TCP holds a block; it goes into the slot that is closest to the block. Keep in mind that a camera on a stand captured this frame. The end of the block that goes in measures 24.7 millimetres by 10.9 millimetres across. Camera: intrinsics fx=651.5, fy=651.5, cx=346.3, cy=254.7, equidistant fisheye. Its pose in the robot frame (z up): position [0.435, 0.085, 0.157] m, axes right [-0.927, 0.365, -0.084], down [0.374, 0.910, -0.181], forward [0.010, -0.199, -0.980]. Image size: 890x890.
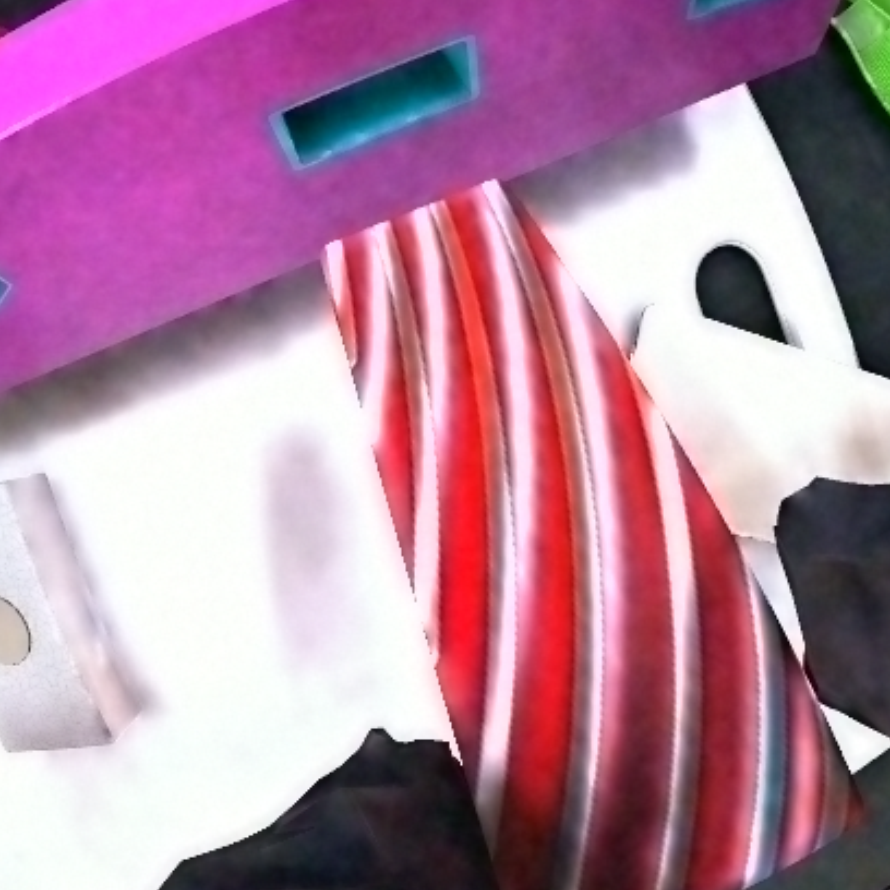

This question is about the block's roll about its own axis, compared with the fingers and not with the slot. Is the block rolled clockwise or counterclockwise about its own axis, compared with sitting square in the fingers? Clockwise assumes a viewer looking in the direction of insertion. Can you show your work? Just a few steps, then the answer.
Across its leading end, its midline runs from (330, 276) to (508, 206)
Square in the fingers, that would run from (336, 286) to (505, 195)
So it's rolled about 9° clockwise
So: clockwise

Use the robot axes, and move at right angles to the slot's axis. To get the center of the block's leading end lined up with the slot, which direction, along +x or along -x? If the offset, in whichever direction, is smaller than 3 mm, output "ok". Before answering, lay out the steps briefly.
Move right ≈ 3.1 mm, along [-0.99, -0.04, 0.13]
Move to the far side ≈ -7.4 mm, along [-0.14, 0.29, -0.95]
x: 3.1 × -0.99 + -7.4 × -0.14 = -2.0 mm
So: ok

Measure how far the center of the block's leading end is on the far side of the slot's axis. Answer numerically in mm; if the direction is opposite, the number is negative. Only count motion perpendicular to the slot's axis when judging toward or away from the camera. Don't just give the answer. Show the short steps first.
Leading end at (420, 241), slot at (380, 104)
Gap along the axis ≈ 16.7 mm
Pushed straight in, it lands at (374, 144)
Its miss has a component of 33.1 px to the far side
Scale that way ≈ 4.49 px/mm
Offset = 33.1 / 4.49 = 7.4 mm
So: 7.4

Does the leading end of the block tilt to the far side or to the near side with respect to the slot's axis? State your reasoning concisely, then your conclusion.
If it were straight, the block would be seen about 63° from end-on
It's seen about 42° from end-on
Its tail end leans 63 - 42 = 21° to the near side, so its leading end points to the far side
So: far side

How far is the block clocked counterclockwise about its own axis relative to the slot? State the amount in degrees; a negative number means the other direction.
0

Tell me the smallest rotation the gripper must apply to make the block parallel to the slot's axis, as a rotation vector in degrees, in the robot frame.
[-22, -1, 2]

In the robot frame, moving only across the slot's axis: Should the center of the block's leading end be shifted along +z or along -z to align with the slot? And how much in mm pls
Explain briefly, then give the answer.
Move right ≈ 3.1 mm, along [-0.99, -0.04, 0.13]
Move to the far side ≈ -7.4 mm, along [-0.14, 0.29, -0.95]
z: 3.1 × 0.13 + -7.4 × -0.95 = 7.4 mm
So: +z, 7.4 mm

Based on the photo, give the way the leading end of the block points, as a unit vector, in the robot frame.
[-0.04, -0.78, -0.62]

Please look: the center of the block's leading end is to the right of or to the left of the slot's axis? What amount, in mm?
left, 3.1 mm

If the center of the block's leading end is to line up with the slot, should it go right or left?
right

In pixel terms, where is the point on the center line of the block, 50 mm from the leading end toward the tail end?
(587, 617)

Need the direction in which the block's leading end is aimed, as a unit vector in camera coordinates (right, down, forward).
[-0.20, -0.62, 0.76]

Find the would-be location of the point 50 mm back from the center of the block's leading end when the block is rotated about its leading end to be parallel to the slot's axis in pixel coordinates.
(586, 622)
